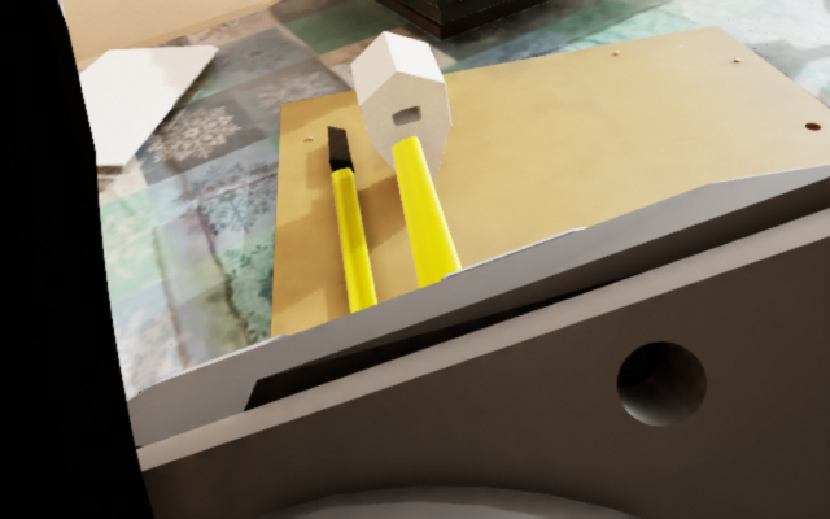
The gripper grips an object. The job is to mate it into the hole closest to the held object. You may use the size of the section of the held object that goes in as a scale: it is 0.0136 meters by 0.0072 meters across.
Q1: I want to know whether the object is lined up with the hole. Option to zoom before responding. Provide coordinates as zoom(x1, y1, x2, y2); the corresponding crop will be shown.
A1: zoom(310, 70, 480, 240)
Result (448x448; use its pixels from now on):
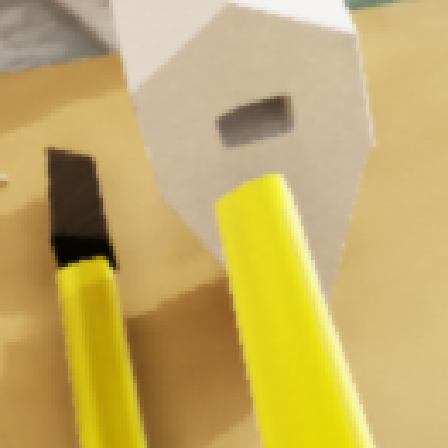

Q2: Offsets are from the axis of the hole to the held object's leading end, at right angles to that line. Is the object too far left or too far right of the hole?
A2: left

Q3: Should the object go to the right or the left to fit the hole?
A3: It should go to the right.

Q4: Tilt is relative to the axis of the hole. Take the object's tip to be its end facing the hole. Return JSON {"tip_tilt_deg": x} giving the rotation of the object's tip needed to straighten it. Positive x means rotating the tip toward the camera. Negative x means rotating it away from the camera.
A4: {"tip_tilt_deg": 9}

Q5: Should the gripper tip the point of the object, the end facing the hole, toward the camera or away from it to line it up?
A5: Toward the camera

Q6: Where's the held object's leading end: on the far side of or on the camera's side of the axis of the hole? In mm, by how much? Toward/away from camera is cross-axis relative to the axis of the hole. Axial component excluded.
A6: Far side, 1 mm

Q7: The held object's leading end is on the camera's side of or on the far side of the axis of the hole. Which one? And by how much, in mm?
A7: Far side, 1 mm

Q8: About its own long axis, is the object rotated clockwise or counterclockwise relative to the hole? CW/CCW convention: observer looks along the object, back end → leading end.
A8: Counterclockwise

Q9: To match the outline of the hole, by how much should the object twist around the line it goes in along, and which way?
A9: Clockwise, 13°.

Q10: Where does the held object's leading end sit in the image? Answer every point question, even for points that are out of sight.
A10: [252, 200]

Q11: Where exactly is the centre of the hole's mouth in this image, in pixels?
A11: [256, 121]

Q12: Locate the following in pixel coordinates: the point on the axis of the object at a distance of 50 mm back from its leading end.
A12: [290, 348]

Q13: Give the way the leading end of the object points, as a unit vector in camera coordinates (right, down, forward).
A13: [-0.12, -0.60, 0.79]

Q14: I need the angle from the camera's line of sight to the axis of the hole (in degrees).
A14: 31°

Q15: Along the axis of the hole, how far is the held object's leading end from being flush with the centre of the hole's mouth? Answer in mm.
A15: 22 mm

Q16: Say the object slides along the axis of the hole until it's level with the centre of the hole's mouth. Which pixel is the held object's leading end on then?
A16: [233, 134]

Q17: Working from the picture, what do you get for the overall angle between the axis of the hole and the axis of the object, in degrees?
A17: 9°
